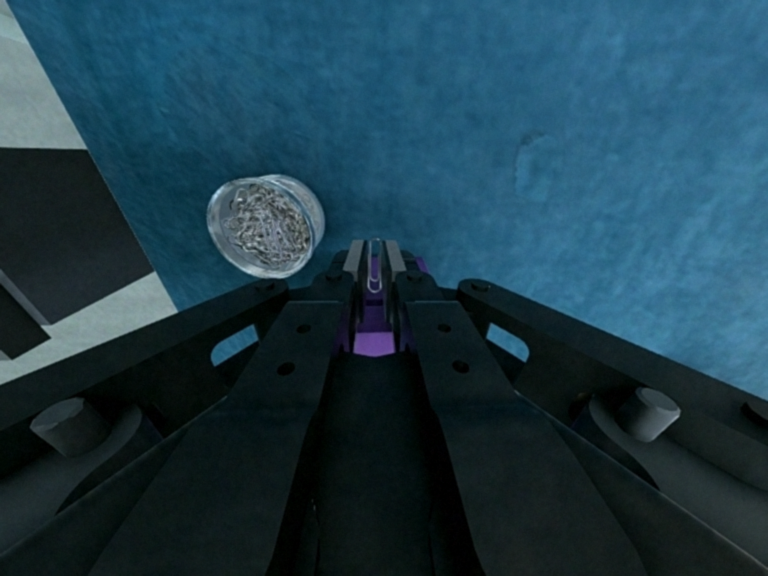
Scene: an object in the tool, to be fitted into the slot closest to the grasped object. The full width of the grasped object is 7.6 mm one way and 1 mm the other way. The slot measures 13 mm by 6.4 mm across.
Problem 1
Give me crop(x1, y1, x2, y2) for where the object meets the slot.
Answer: crop(330, 240, 430, 340)
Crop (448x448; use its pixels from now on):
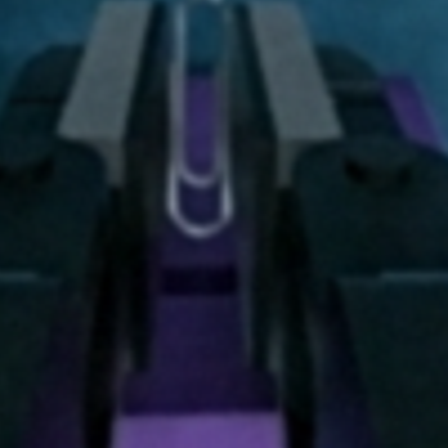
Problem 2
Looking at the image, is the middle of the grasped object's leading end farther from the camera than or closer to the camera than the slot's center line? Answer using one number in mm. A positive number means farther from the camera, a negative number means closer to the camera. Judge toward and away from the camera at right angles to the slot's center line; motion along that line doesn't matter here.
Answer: 0.2
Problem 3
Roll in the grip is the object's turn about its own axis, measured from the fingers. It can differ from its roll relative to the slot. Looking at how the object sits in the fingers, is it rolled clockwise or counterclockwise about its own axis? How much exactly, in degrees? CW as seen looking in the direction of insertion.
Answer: Hard to tell from this view: somewhere between 35° clockwise and 4° clockwise. I'd look again from closer, or from another side.
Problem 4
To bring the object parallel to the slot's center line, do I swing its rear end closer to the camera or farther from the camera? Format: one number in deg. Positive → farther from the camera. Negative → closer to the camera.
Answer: -9
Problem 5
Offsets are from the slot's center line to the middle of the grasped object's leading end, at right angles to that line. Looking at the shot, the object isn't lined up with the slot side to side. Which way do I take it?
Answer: Left
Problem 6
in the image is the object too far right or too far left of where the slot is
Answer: too far right
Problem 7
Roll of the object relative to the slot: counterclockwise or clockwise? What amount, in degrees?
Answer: Unclear from this view: somewhere between 36° clockwise and 5° clockwise. A closer look or another angle would help.
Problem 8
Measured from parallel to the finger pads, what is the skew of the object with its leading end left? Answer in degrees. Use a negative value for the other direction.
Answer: 0
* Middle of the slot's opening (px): (185, 280)
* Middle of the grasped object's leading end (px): (199, 234)
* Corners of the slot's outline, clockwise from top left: (133, 267), (237, 265), (239, 295), (130, 296)
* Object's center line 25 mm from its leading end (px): (200, 25)
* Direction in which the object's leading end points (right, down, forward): [-0.02, 0.93, 0.36]
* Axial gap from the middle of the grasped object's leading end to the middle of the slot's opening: 6.4 mm
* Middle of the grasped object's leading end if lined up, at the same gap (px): (183, 236)
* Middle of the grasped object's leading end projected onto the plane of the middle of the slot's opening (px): (200, 279)
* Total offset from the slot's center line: 1.9 mm
